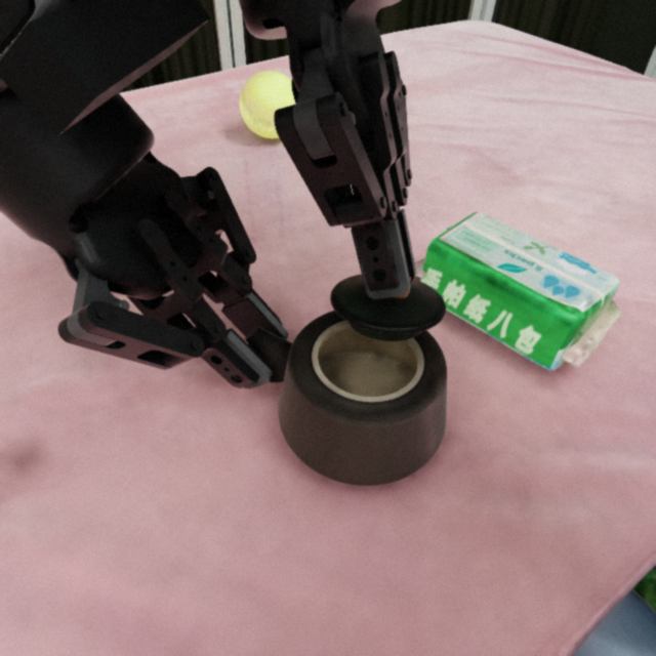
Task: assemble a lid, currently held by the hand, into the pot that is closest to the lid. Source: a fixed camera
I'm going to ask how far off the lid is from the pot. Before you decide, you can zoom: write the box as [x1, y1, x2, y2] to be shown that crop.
[240, 190, 490, 440]
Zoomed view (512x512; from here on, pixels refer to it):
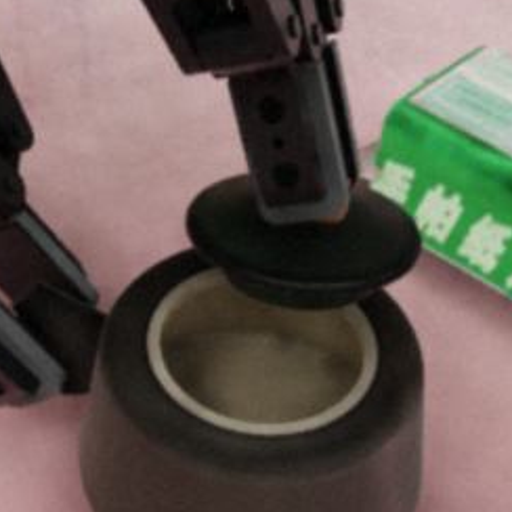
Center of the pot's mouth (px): (262, 341)
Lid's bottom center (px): (297, 266)
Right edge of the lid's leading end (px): (377, 277)
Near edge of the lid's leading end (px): (293, 310)
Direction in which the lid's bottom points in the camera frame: [-0.06, 0.84, 0.54]
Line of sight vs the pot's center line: 42°
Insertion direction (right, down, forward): [-0.02, 0.71, 0.71]
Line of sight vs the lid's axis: 59°
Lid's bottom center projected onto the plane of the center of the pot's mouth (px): (292, 303)
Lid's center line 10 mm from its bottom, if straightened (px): (301, 238)
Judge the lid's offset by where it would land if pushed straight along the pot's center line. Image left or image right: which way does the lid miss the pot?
Image right
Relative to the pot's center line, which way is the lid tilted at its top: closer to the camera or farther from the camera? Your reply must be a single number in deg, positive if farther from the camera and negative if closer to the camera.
13
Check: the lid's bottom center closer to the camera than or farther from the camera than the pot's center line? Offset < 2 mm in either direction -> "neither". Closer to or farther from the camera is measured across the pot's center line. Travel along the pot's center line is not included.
Farther
